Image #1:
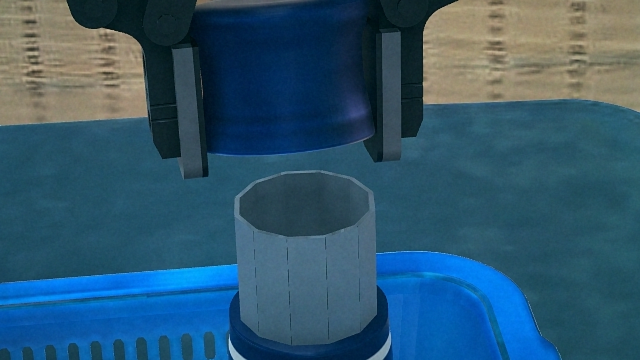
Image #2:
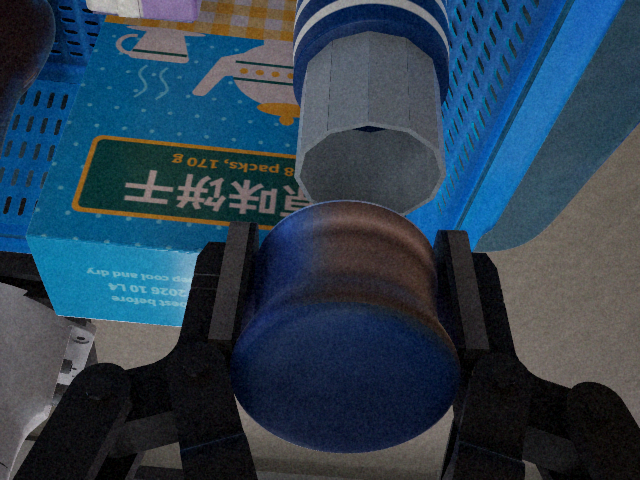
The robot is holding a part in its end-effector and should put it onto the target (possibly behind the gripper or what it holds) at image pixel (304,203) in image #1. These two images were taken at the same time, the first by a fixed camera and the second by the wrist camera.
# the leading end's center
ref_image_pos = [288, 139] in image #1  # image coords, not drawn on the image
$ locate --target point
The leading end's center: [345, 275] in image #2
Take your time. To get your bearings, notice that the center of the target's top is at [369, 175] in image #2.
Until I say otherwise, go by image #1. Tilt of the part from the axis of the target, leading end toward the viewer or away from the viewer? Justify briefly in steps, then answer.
If it were straight, the part would be seen about 63° from end-on
It's seen about 81° from end-on
Its rear end leans 81 - 63 = 18° away from the viewer, so its leading end points toward the viewer
Answer: Toward
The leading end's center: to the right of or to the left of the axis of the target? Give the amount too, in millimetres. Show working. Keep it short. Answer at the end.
Leading end at [288, 139], target at [304, 203]
Gap along the axis ≈ 25.7 mm
Pushed straight on, it lands at [292, 222]
Its miss has a component of 13.1 px to the left
Scale that way ≈ 3.57 px/mm
Offset = 13.1 / 3.57 = 3.7 mm
Answer: 3.7 mm left
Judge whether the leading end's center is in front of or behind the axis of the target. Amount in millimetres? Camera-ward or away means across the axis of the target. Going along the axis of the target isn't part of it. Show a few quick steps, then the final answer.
Image #1: leading end at [288, 139], target at [304, 203]
Image #2: leading end at [345, 275], target at [369, 175]
Let g be the gap along the axis, d the offset away from image #1's camera, and s the offset to the right in image #1
s ≈ -3.7 mm
In image #1 it looks 17.3 mm out along the axis: 0.87 g + 0.49 d = 17.3
In image #2 it looks 25.6 mm out along the axis: 0.76 g - 0.63 d + 0.16 s = 25.6
Solving: g = 25.8 mm, d = -10.5 mm
Answer: 10.5 mm in front
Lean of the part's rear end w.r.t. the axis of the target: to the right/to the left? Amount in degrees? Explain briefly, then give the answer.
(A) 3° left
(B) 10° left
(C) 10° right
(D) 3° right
Leading end at [288, 139]
30 mm back along its center line: [278, 29]
If it were straight, that would be at [284, 37]
The difference has a component of 6.0 px to the left
At about 3.78 px/mm, that's 6.0 / 3.78 = 1.6 mm
Its rear end leans asin(1.6 / 30) = 3° that way, so its leading end points to the right
Answer: A
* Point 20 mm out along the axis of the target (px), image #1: [302, 140]
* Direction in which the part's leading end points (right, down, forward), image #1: [0.09, 0.98, 0.18]
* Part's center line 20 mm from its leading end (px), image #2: [344, 330]
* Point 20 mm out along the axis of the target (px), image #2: [369, 236]
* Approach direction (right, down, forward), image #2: [0.05, -0.82, 0.57]
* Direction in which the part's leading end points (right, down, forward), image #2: [0.04, -0.60, 0.80]
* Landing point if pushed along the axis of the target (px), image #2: [348, 197]
